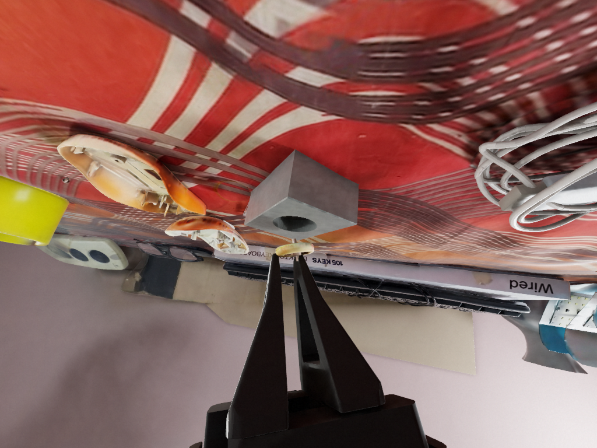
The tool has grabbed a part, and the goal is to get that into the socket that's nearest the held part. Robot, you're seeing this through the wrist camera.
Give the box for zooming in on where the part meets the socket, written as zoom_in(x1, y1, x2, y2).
zoom_in(260, 190, 360, 290)
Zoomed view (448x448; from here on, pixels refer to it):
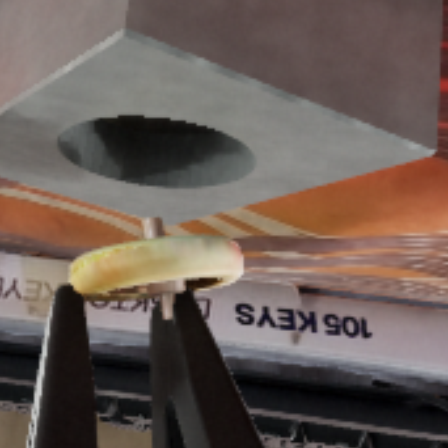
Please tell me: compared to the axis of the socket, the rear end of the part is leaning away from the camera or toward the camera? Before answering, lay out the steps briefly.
If it were straight, the part would be seen about 75° from end-on
It's seen about 80° from end-on
Its rear end leans 80 - 75 = 5° away from the camera, so its leading end points toward the camera
So: away
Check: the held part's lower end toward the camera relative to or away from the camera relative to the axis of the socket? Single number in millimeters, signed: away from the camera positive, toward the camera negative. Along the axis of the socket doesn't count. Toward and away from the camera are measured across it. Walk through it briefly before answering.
Leading end at (152, 219), socket at (155, 155)
Gap along the axis ≈ 6.5 mm
Pushed straight in, it lands at (158, 175)
Its miss has a component of 19.0 px away from the camera
Scale that way ≈ 2.2 px/mm
Offset = 19.0 / 2.2 = 8.6 mm
So: 8.6
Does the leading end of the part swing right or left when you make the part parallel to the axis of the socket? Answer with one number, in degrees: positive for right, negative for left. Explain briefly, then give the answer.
Leading end at (152, 219)
10 mm back along its center line: (160, 289)
If it were straight, that would be at (142, 288)
The difference has a component of 18.2 px right
At about 7.22 px/mm, that's 18.2 / 7.22 = 2.5 mm
Its rear end leans asin(2.5 / 10) = 14° that way, so its leading end points left
So: 14
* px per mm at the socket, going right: 7.4
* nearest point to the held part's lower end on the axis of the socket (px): (148, 202)
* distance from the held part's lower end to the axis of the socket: 8.7 mm
